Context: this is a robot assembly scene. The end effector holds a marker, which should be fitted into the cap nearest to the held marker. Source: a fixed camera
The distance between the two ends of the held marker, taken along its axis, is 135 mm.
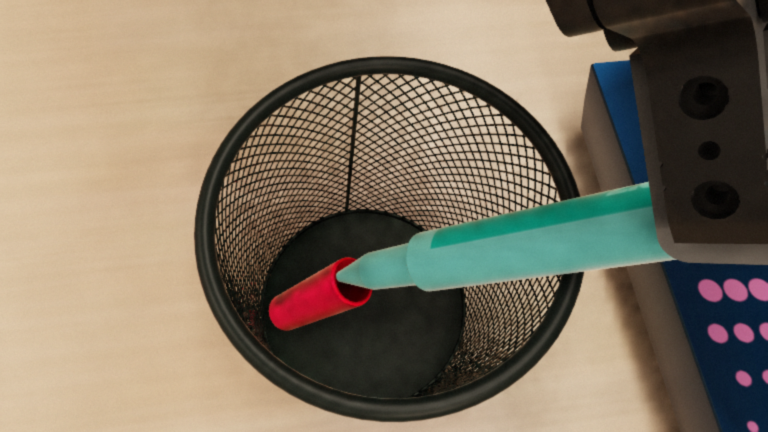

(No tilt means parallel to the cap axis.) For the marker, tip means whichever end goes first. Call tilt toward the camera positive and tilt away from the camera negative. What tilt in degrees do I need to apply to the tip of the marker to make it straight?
-2°
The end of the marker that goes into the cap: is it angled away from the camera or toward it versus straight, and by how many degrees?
Toward the camera, 2°
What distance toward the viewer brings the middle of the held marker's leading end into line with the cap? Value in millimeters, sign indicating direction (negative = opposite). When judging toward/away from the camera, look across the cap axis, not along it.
-7.4
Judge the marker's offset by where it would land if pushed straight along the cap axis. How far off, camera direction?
7.4 mm too close to the camera.
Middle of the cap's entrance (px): (353,281)
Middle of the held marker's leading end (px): (339,276)
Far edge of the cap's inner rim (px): (367,274)
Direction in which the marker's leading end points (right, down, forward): [-0.71, 0.19, 0.68]
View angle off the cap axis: 40 deg
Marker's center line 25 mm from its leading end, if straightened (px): (390,252)
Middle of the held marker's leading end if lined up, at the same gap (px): (359,278)
